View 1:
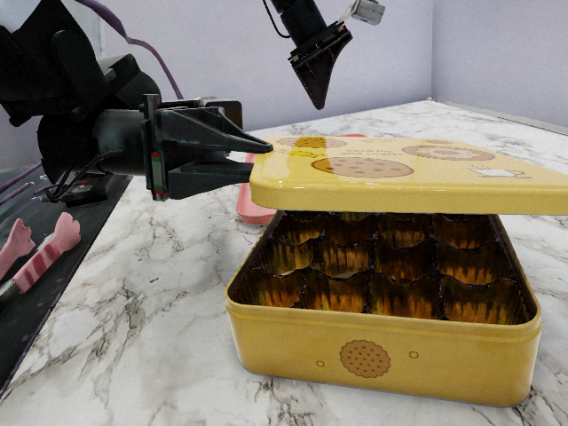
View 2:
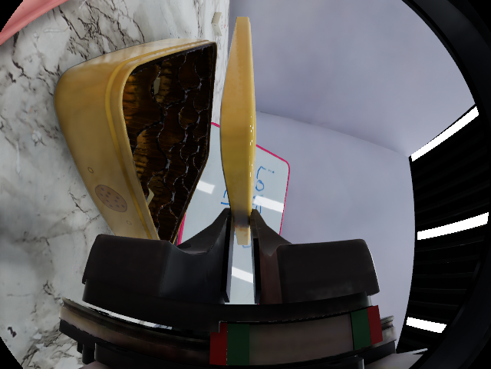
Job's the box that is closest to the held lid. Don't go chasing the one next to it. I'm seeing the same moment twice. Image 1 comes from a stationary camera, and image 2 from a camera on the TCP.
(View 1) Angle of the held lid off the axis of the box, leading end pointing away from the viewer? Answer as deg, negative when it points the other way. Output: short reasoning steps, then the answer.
If it were straight, the held lid would be seen about 69° from end-on
It's seen about 78° from end-on
Its back end leans 78 - 69 = 9° away from the viewer, so its leading end points toward the viewer
Final answer: -9
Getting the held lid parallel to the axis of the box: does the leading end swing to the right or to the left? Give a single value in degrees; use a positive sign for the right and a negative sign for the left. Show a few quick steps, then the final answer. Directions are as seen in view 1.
Leading end at (384, 172)
10 mm back along its center line: (386, 158)
If it were straight, that would be at (384, 158)
The difference has a component of 1.9 px to the right
At about 1.45 px/mm, that's 1.9 / 1.45 = 1.3 mm
Its back end leans asin(1.3 / 10) = 7° that way, so its leading end points to the left
Final answer: 7
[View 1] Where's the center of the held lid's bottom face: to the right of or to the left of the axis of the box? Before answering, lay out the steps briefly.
Leading end at (384, 172), box at (373, 234)
Gap along the axis ≈ 45.8 mm
Pushed straight on, it lands at (386, 227)
Its miss has a component of 13.3 px to the right
Scale that way ≈ 1.35 px/mm
Offset = 13.3 / 1.35 = 9.9 mm
Final answer: Right
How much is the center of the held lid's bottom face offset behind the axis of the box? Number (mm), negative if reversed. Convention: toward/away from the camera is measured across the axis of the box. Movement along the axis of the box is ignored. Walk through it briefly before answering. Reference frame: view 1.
View 1: leading end at (384, 172), box at (373, 234)
View 2: leading end at (236, 131), box at (188, 138)
Let g be the gap along the axis, d the offset away from view 1's camera, and s the offset to the right in view 1
s ≈ 9.8 mm
In view 1 it looks 45.1 mm out along the axis: 0.87 g + 0.49 d - 0.01 s = 45.1
In view 2 it looks -14.7 mm across the axis (down is positive): -0.79 d - 0.62 s = -14.7
Solving: g = 45.8 mm, d = 10.9 mm
Final answer: 10.9
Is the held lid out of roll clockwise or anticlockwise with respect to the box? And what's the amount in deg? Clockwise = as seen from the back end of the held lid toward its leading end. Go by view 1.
17° anticlockwise
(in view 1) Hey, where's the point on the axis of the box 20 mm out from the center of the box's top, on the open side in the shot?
(372, 211)
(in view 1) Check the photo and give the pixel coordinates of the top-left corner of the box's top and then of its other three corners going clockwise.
(289, 189), (485, 185), (554, 331), (213, 304)
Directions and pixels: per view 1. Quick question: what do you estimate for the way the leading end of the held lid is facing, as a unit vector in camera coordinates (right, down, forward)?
[-0.02, 0.95, 0.32]
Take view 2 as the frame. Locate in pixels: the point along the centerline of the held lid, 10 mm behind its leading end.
(246, 131)
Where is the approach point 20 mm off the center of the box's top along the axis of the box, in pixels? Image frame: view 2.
(207, 141)
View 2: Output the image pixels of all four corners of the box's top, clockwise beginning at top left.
(115, 71), (219, 40), (209, 157), (167, 261)
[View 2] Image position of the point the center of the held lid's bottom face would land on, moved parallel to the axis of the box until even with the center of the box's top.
(191, 124)
